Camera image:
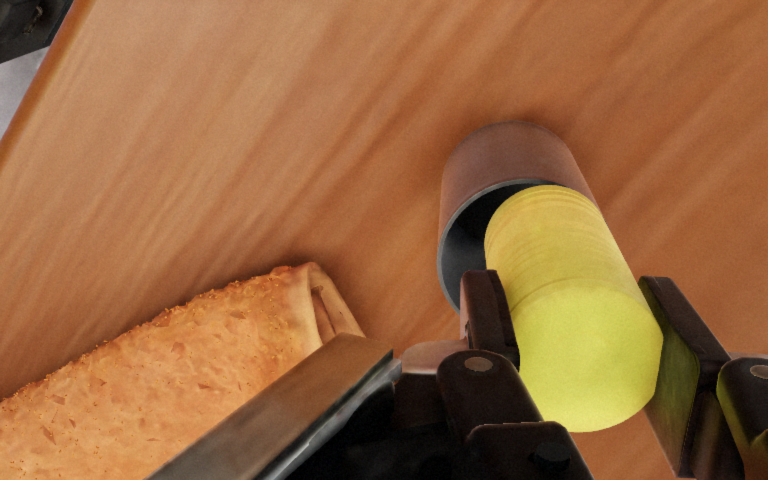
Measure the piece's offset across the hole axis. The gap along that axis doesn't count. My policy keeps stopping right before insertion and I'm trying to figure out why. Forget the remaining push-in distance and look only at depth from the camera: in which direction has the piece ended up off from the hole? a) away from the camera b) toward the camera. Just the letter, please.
b

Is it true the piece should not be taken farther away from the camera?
No

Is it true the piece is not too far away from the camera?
Yes

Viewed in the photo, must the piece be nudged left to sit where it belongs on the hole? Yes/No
Yes

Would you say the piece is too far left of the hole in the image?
No
